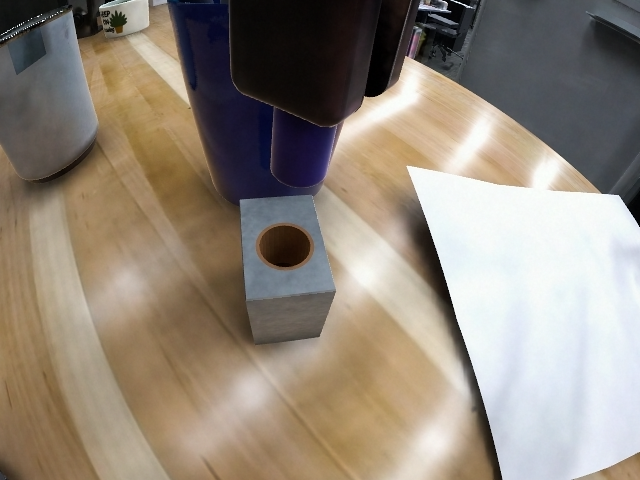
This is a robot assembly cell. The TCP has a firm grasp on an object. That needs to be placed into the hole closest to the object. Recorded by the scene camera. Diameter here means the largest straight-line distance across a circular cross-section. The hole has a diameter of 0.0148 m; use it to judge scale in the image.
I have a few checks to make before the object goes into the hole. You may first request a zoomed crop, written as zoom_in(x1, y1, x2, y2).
zoom_in(190, 70, 430, 310)
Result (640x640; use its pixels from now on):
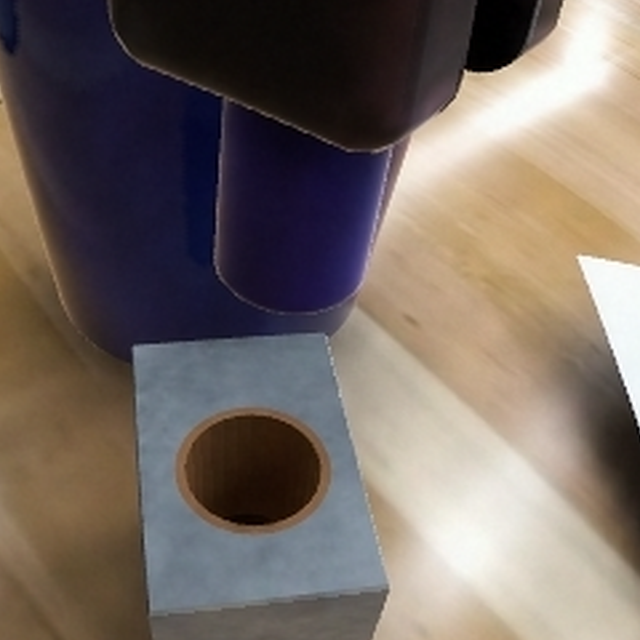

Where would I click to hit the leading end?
x=289, y=266

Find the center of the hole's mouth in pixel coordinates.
x=253, y=467

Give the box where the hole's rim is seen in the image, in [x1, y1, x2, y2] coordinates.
[184, 414, 321, 525]

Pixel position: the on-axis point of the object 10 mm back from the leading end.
x=303, y=165

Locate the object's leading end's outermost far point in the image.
x=292, y=222

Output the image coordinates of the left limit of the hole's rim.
x=185, y=462

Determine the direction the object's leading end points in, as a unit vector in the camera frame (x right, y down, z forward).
[-0.15, 0.60, 0.78]

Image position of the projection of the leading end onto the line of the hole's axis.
x=265, y=262

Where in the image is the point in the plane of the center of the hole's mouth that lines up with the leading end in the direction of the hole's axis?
x=271, y=470

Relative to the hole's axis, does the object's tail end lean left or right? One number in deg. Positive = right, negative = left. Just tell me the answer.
1.4

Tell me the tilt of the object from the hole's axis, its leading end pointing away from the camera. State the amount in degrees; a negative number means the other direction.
-0.3
